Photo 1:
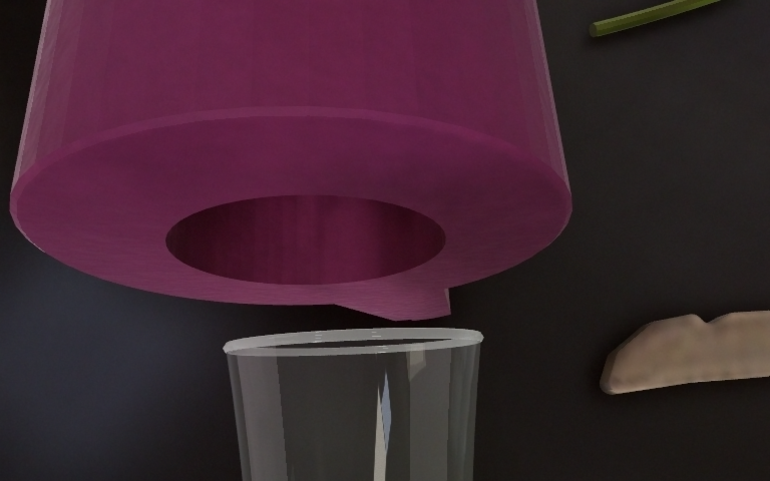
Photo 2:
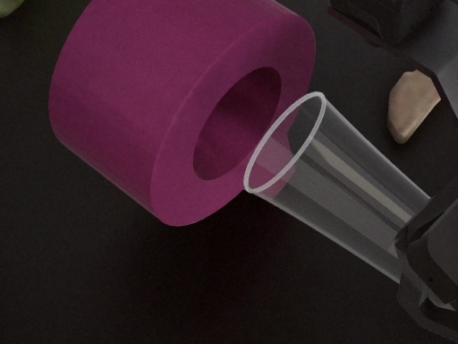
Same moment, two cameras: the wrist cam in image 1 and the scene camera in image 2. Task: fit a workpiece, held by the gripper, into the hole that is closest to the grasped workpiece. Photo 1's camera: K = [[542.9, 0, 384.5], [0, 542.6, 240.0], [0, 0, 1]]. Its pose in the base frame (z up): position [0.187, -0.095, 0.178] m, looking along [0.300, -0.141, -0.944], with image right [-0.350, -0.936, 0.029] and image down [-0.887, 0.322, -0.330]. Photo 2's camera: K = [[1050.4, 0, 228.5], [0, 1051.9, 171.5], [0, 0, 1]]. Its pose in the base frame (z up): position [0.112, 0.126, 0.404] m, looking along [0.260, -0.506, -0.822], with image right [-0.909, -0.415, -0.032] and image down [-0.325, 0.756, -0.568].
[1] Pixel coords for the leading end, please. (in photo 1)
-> [355, 340]
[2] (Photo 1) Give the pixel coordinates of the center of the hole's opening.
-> [310, 250]
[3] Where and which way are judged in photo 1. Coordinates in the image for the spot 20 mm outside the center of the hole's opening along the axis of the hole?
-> [311, 356]
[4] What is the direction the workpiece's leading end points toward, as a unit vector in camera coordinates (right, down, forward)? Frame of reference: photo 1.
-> [-0.05, -0.97, 0.24]
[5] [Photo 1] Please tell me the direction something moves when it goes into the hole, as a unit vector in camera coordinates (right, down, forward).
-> [-0.05, -0.94, 0.33]
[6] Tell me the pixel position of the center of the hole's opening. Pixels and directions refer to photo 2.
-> [238, 124]
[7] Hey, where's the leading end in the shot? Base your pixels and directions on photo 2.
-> [284, 142]
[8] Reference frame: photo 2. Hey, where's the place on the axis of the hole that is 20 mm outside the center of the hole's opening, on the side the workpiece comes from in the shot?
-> [277, 151]
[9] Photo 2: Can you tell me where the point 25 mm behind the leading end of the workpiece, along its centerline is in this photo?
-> [333, 180]
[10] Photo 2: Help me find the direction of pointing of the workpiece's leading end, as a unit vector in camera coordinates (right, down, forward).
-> [-0.74, -0.59, 0.33]
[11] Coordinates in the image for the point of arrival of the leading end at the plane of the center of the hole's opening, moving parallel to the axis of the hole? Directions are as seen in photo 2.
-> [251, 119]
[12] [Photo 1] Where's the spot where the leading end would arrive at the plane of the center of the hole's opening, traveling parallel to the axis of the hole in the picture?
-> [352, 255]
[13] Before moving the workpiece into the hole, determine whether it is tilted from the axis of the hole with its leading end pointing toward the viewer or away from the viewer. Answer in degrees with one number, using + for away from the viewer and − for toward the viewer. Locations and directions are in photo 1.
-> -5
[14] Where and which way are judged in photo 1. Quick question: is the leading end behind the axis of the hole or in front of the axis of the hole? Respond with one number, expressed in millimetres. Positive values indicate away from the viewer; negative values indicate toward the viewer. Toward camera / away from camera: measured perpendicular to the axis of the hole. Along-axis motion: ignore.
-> +4.2
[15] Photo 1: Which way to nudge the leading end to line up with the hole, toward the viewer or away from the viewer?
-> Toward
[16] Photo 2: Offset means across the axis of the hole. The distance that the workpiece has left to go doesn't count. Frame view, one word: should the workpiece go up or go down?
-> down
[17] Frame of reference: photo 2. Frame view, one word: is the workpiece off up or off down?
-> up
